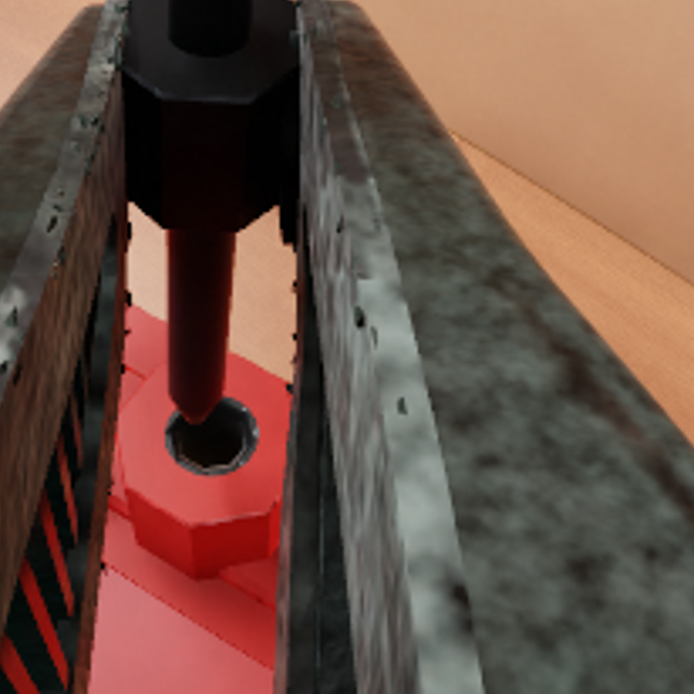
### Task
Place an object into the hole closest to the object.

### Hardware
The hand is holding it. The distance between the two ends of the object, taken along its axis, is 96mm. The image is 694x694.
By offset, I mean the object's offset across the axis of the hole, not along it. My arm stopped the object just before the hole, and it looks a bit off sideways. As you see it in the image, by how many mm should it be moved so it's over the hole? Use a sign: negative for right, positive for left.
-1.7 mm
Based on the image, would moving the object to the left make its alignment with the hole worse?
Yes
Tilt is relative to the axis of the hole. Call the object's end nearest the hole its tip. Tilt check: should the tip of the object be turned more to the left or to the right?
right
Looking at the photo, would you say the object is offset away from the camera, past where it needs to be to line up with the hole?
No
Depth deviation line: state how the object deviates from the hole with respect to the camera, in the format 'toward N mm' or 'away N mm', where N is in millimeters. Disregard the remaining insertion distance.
toward 1.7 mm
